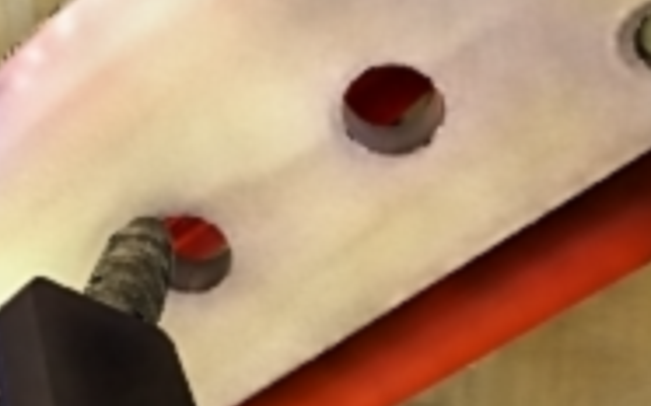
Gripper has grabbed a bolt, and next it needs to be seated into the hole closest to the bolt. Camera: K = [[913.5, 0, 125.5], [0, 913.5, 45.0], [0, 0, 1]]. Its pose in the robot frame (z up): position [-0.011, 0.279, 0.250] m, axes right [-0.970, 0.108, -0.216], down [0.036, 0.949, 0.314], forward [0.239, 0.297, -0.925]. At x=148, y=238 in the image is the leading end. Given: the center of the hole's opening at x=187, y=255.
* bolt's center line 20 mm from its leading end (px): x=123, y=299
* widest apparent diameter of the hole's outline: 88 px
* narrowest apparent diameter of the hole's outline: 74 px
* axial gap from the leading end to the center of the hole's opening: 0.9 mm
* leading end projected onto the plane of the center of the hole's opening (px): x=149, y=235
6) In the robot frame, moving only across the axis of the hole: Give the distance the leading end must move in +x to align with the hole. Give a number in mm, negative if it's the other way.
-6.1
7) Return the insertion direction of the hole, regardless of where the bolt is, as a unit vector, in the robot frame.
[0.00, 0.00, -1.00]
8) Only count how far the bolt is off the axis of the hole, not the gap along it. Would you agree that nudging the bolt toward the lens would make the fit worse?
Yes
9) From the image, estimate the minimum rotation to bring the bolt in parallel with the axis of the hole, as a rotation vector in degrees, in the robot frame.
[-5, 2, 0]
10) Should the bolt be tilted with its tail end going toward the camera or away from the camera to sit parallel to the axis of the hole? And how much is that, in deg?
away, 5°
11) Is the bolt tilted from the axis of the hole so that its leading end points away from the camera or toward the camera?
away
